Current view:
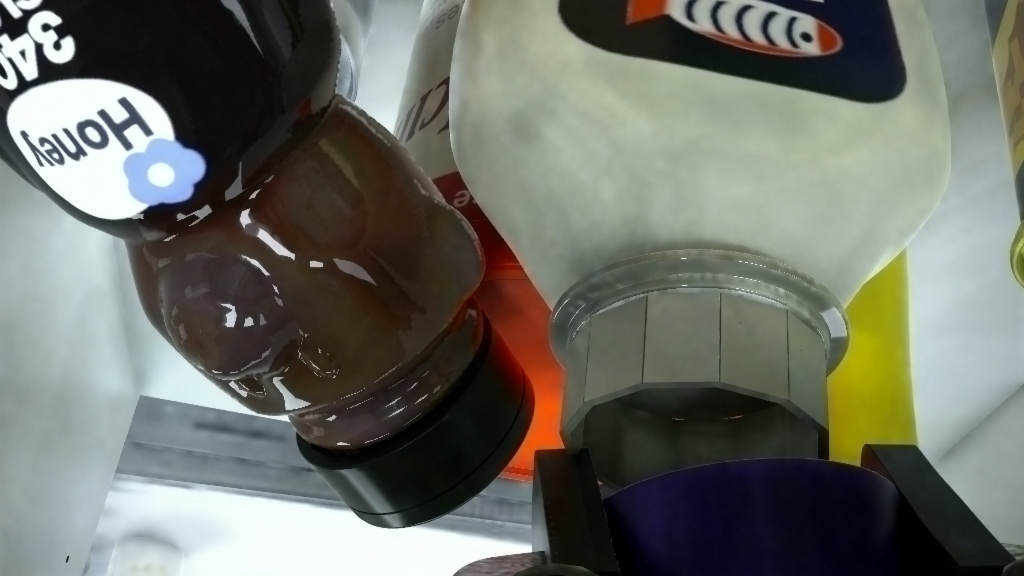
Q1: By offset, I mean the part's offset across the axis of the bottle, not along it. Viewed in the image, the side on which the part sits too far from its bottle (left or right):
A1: Right

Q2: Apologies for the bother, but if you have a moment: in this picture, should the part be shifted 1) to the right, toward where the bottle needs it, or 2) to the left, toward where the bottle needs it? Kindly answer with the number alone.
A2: 2

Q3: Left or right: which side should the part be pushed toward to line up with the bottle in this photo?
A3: left

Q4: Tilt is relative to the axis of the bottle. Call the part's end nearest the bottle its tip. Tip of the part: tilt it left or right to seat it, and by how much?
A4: Right by 7°

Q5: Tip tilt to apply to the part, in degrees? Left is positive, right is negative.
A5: -7°

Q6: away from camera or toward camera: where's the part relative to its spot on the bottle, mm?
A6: away from camera, 6 mm

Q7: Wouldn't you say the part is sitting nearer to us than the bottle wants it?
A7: No

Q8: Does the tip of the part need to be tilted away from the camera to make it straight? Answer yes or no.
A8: yes
